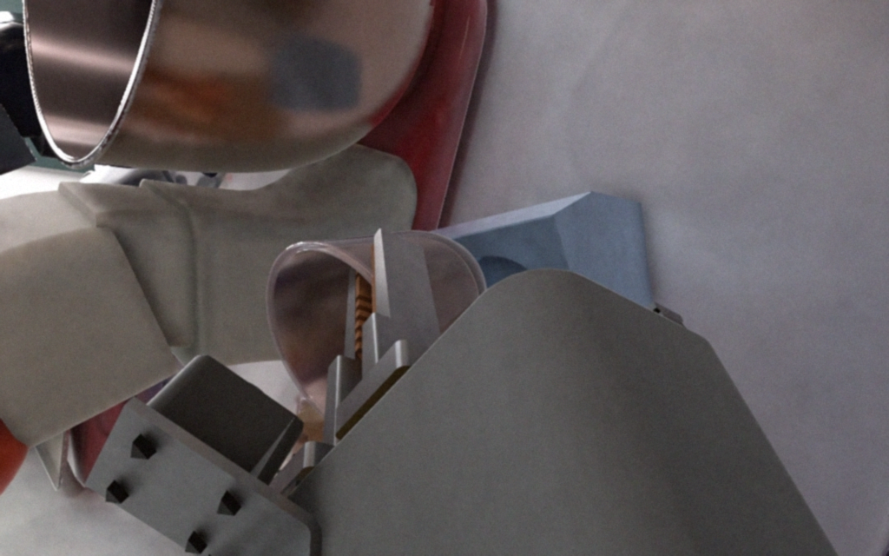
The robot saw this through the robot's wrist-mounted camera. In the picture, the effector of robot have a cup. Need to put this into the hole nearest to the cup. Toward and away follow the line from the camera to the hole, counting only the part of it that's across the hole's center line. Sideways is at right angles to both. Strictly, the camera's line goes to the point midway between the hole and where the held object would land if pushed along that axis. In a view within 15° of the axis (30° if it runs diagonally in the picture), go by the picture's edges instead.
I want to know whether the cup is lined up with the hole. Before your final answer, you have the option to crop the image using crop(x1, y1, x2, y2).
crop(220, 60, 630, 470)
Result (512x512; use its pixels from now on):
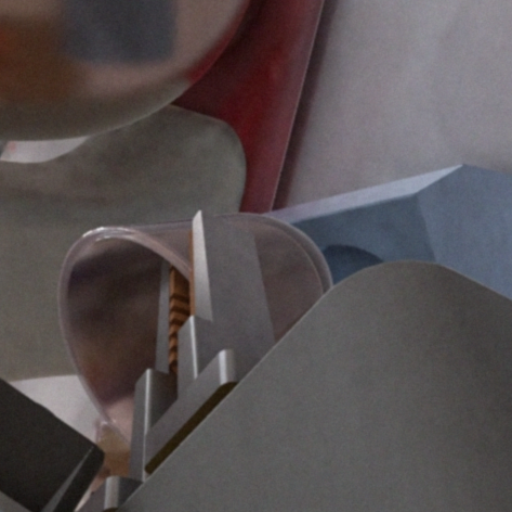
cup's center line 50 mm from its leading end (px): [176, 340]
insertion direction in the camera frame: [0.59, -0.35, 0.73]
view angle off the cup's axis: 43°
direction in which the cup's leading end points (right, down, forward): [0.60, -0.34, 0.73]
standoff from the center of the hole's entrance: 22.2 mm
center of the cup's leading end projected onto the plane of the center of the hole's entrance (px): [321, 255]
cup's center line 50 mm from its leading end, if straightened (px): [177, 341]
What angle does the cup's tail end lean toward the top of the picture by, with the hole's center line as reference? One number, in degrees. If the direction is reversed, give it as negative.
0
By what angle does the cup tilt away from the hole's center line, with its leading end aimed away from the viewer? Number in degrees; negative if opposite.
0
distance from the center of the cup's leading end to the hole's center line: 25.1 mm
